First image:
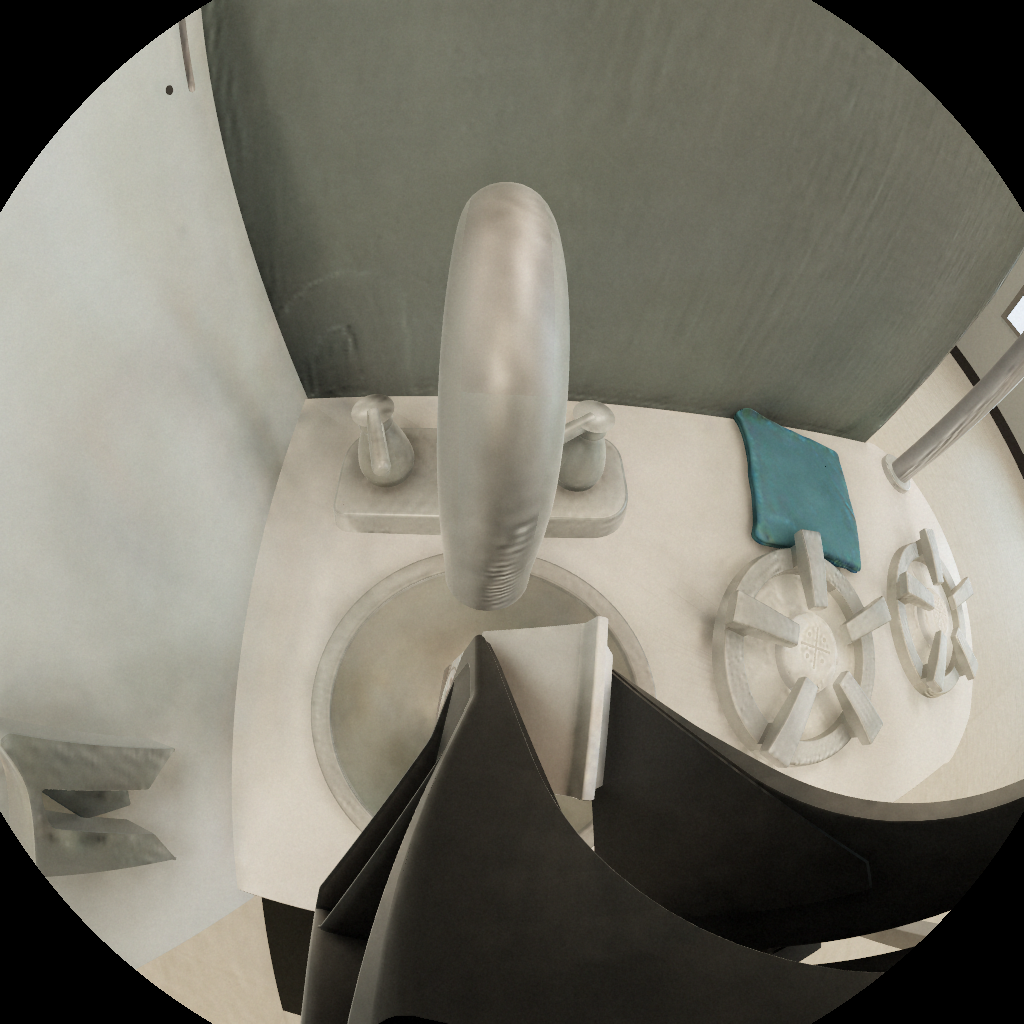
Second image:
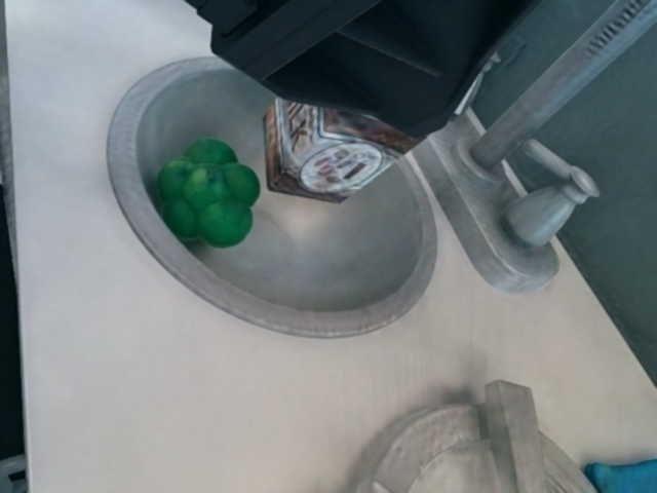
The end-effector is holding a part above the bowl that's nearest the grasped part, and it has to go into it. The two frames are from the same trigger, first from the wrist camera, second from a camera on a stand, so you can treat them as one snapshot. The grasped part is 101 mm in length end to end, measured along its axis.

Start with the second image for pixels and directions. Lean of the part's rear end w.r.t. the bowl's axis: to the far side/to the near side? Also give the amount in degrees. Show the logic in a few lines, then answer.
Leading end at (302,160)
30 mm back along its center line: (338,123)
If it were straight, that would be at (332,110)
The difference has a component of 5.6 px to the near side
At about 1.36 px/mm, that's 5.6 / 1.36 = 4.1 mm
Its rear end leans asin(4.1 / 30) = 8° that way, so its leading end points to the far side
So: Near side, 8°

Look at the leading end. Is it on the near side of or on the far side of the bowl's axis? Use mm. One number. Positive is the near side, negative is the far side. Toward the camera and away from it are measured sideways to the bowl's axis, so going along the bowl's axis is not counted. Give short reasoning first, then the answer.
Leading end at (302,160), bowl at (298,173)
Gap along the axis ≈ 6.7 mm
Pushed straight in, it lands at (296,170)
Its miss has a component of 1.2 px to the far side
Scale that way ≈ 1.4 px/mm
Offset = 1.2 / 1.4 = 0.9 mm
So: -0.9

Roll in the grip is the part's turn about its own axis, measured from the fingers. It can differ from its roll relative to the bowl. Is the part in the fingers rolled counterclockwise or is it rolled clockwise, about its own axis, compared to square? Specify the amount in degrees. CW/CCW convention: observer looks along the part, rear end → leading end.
Counterclockwise, 3°

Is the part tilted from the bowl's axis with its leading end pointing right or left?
Left
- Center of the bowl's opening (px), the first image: (485,716)
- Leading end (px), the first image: (481,718)
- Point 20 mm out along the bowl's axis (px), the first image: (486,717)
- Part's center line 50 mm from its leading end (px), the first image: (518,715)
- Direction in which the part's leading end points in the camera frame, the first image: [-0.29, 0.48, 0.83]
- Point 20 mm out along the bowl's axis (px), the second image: (317,142)
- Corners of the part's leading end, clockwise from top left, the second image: (262,115), (332,135), (341,204), (267,190)
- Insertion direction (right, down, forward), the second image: [-0.45, 0.53, 0.72]
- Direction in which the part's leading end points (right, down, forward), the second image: [-0.53, 0.34, 0.77]
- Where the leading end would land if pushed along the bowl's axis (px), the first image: (481,717)

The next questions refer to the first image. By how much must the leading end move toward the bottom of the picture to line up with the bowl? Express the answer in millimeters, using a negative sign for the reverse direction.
-0.6
